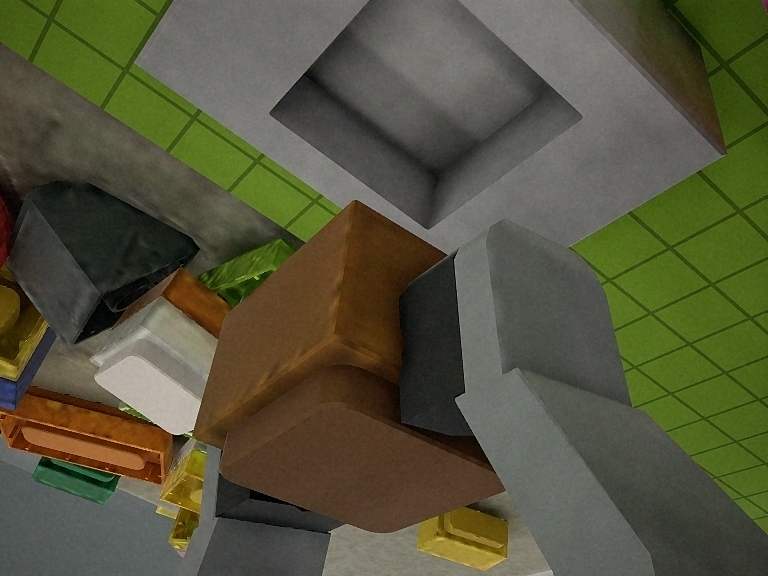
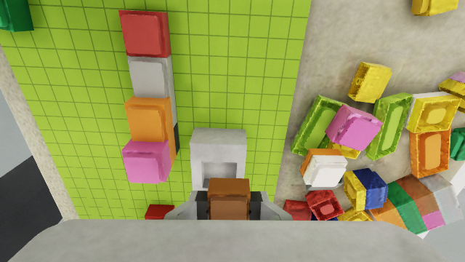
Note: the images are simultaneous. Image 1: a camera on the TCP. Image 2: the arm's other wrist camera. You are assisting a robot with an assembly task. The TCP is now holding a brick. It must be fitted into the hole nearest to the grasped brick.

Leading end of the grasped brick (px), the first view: (380, 315)
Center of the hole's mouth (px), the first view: (420, 115)
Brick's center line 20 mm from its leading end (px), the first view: (365, 449)
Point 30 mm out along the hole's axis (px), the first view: (391, 260)
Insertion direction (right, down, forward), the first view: [0.15, -0.75, 0.65]
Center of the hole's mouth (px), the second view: (219, 175)
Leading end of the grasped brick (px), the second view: (229, 193)
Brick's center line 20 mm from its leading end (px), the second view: (228, 211)
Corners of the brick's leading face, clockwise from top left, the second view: (209, 177), (249, 178), (247, 208), (210, 207)
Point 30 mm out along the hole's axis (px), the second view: (216, 199)
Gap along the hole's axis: 29.0 mm
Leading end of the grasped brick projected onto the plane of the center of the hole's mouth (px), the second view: (229, 170)
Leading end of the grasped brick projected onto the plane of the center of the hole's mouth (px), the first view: (408, 177)

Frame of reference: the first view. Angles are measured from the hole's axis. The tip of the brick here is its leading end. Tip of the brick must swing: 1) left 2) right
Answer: 2

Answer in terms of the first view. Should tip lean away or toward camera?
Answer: away

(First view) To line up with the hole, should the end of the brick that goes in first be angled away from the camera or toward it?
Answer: away

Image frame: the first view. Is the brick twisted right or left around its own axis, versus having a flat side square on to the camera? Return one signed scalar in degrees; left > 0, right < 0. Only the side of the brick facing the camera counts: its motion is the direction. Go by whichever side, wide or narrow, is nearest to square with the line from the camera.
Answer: -34

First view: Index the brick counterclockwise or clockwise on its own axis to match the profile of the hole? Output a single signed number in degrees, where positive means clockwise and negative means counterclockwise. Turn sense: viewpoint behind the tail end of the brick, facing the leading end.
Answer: 1

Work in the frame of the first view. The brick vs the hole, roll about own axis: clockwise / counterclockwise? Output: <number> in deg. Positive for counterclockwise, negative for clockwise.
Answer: 1

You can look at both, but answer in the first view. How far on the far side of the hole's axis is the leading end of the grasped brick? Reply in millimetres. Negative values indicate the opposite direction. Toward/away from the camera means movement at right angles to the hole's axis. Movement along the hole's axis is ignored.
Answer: 12.3

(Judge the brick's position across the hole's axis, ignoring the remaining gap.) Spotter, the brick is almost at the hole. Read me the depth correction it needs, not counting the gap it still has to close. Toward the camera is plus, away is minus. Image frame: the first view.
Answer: +12.3 mm

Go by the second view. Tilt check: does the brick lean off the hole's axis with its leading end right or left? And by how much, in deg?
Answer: 0°

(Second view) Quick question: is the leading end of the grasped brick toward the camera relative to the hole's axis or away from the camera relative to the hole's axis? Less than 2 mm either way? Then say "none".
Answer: Toward

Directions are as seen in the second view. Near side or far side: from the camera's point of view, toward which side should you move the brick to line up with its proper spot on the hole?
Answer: Far side
